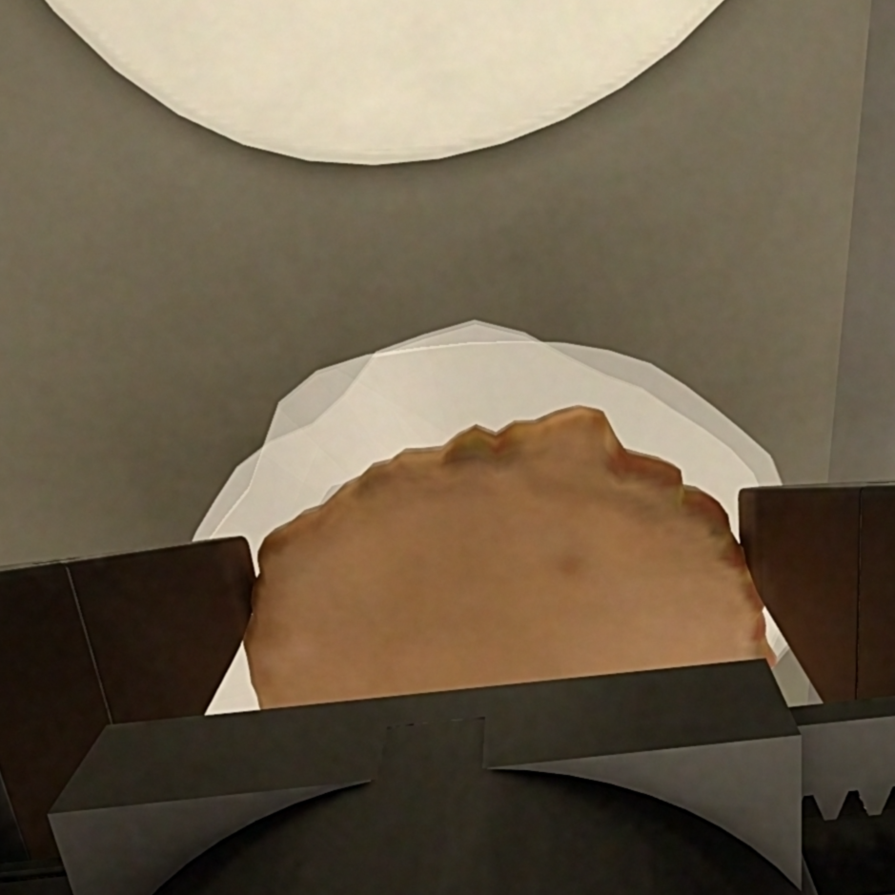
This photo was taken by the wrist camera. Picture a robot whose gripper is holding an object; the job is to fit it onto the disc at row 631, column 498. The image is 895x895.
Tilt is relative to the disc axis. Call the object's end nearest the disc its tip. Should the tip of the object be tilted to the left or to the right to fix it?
The tip should be tilted to the left.
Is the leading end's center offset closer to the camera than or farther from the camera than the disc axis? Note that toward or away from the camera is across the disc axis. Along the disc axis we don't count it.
closer
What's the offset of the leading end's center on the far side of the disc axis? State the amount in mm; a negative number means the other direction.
-16.6
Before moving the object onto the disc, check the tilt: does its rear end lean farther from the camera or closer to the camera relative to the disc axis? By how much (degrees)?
closer, 1°
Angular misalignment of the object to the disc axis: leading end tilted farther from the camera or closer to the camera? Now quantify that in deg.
farther, 1°
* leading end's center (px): (506, 641)
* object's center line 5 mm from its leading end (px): (506, 660)
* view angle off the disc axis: 41°
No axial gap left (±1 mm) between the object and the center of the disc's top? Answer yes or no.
no
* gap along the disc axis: 21.9 mm
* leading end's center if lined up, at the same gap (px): (512, 707)
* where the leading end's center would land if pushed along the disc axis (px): (492, 568)
